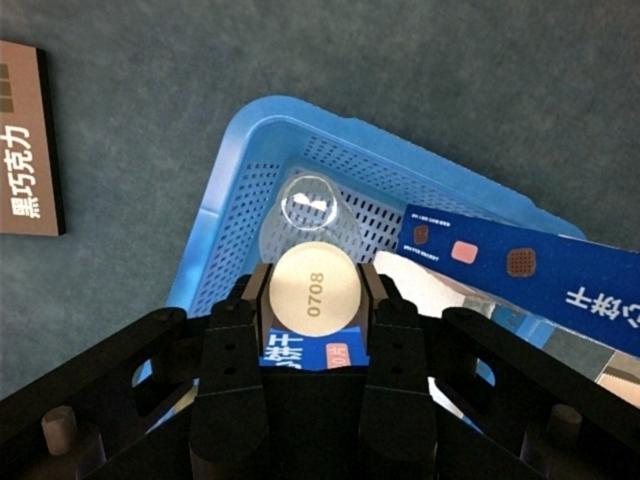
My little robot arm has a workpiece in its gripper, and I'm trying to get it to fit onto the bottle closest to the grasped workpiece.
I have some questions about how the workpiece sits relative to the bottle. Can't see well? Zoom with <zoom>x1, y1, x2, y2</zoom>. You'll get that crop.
<zoom>260, 200, 390, 330</zoom>
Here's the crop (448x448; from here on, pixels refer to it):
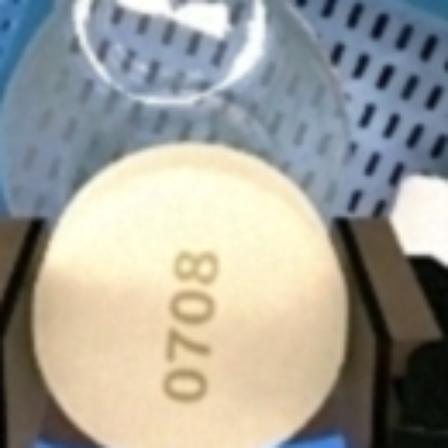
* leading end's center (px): (190, 281)
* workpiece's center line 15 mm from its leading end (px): (190, 322)
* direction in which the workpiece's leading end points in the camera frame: [-0.02, -0.20, 0.98]
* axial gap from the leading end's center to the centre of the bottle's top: 22 mm
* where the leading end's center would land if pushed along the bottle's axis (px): (188, 222)
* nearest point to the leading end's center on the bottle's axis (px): (175, 278)
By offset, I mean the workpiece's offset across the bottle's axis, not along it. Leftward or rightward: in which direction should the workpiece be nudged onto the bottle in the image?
Leftward
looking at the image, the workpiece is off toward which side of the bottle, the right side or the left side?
the right side
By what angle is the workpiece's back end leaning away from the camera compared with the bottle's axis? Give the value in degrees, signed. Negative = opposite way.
-4
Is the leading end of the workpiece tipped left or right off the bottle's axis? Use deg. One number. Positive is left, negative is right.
0
